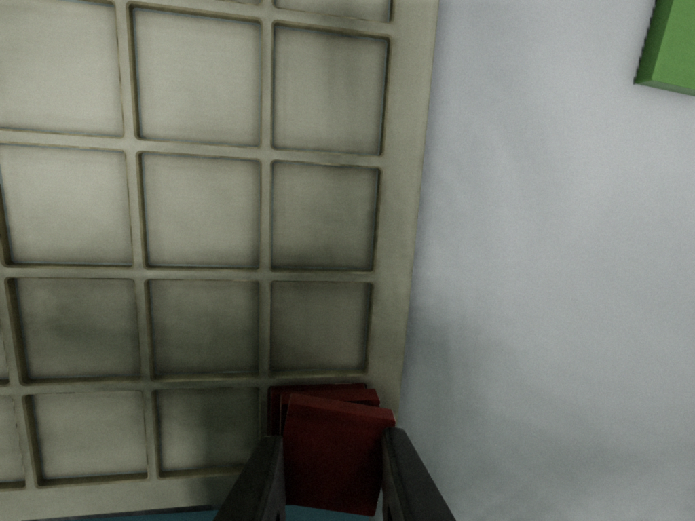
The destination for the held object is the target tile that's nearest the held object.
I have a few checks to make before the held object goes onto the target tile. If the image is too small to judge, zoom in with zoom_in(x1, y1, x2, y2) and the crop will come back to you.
zoom_in(250, 331, 440, 521)
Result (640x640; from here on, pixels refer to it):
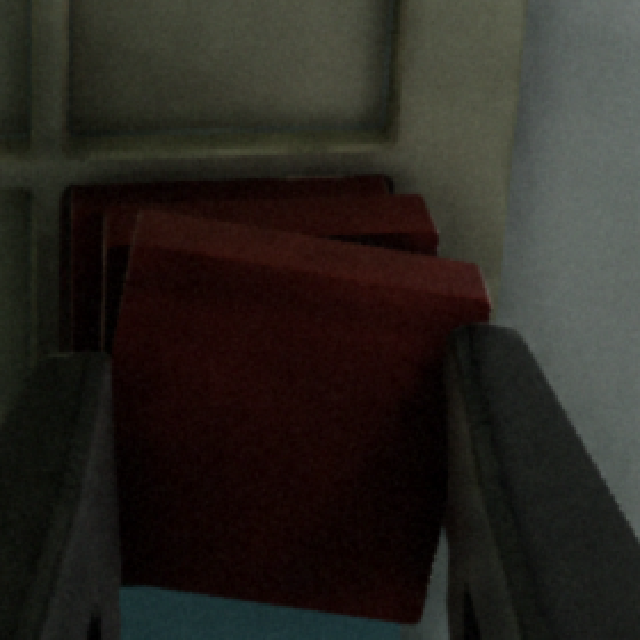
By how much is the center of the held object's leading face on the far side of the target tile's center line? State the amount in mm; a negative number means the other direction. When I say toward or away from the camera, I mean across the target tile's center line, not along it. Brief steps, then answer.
Leading end at (279, 394), target tile at (268, 383)
Gap along the axis ≈ 4.0 mm
Pushed straight on, it lands at (272, 357)
Its miss has a component of 24.3 px toward the camera
Scale that way ≈ 11.16 px/mm
Offset = 24.3 / 11.16 = 2.2 mm
Answer: -2.2
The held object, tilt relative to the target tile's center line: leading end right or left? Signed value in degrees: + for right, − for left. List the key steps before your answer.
Leading end at (279, 394)
10 mm back along its center line: (280, 485)
If it were straight, that would be at (300, 498)
The difference has a component of 17.0 px left
At about 15.38 px/mm, that's 17.0 / 15.38 = 1.1 mm
Its tail end leans asin(1.1 / 10) = 6° that way, so its leading end points right
Answer: 6
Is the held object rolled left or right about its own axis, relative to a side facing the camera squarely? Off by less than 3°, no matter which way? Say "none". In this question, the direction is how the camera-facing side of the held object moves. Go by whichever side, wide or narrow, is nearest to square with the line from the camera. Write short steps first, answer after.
Across its leading end, its midline runs from (109, 367) to (446, 420)
Square to the camera, that would run from (106, 399) to (450, 388)
So it's rolled about 12° right
Answer: right
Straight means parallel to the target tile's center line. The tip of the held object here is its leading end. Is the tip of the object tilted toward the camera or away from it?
away
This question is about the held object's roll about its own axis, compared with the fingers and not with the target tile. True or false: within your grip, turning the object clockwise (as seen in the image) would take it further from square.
True
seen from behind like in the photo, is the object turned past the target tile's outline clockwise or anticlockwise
clockwise
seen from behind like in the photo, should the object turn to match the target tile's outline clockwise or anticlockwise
anticlockwise
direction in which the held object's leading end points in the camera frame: [-0.04, -0.14, 0.99]
